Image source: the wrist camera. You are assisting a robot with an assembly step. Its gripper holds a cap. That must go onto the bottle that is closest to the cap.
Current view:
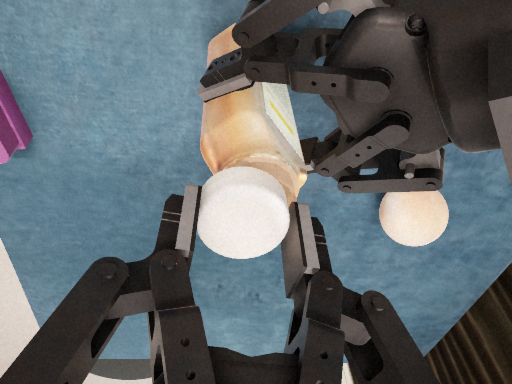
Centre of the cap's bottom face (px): (242, 204)
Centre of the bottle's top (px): (259, 203)
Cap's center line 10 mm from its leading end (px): (243, 217)
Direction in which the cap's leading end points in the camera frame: [-0.07, -0.56, 0.82]
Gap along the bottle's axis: 5 mm
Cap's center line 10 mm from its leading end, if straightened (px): (242, 219)
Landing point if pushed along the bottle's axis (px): (241, 196)
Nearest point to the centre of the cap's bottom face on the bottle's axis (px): (260, 211)
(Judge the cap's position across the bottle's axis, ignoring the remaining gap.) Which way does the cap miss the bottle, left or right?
left
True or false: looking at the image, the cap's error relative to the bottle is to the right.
False
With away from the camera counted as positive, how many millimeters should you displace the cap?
5 mm
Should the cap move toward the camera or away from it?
away
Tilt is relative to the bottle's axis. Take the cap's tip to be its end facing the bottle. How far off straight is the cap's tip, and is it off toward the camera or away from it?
8°, away from the camera
